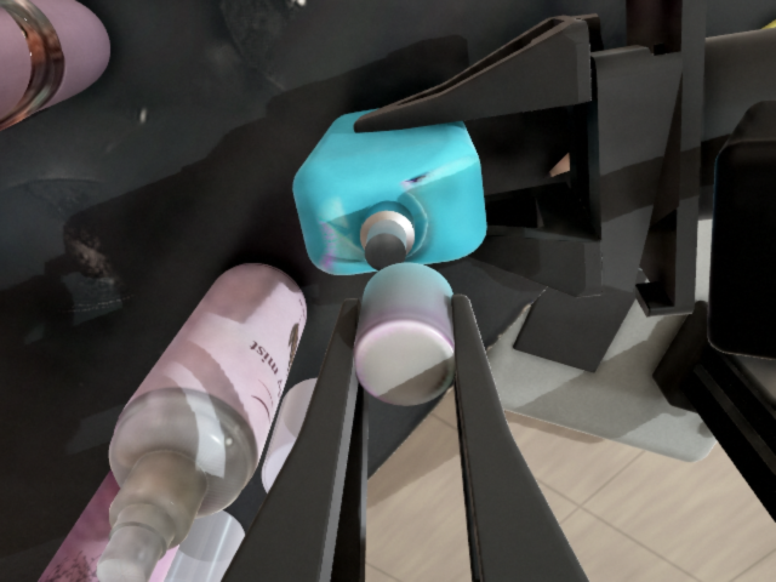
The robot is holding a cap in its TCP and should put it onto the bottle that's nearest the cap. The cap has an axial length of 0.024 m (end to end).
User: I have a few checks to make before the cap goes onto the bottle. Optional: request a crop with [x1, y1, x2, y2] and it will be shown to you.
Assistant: [270, 160, 500, 390]
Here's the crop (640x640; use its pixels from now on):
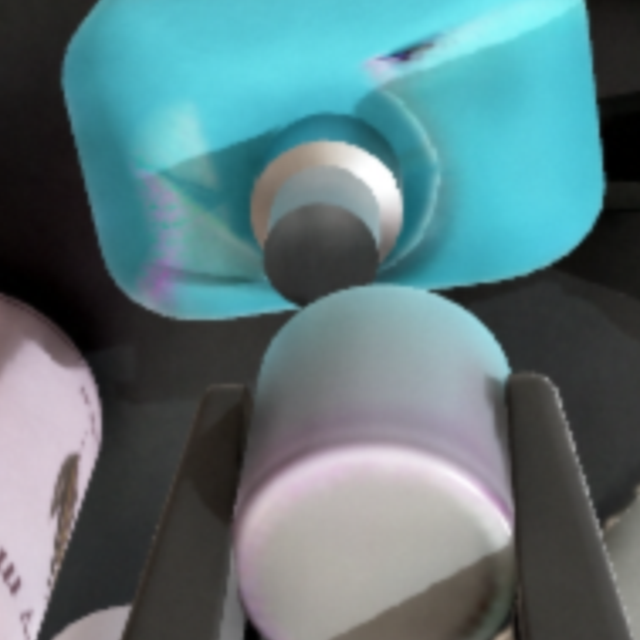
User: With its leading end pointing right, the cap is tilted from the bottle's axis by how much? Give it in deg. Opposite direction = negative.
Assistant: 1.2
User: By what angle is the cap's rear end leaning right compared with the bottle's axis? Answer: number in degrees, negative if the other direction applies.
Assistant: -1.2
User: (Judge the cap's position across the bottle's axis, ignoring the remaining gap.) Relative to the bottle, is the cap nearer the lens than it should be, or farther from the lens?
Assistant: Farther
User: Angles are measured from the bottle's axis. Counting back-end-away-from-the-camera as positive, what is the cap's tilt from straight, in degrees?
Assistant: 5.1 degrees
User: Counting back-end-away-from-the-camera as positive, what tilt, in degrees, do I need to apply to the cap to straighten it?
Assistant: -5.1 degrees
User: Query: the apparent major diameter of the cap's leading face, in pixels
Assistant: 255
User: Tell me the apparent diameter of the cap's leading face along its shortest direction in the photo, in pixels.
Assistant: 216
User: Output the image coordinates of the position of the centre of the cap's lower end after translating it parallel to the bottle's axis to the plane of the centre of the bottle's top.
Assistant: (385, 353)
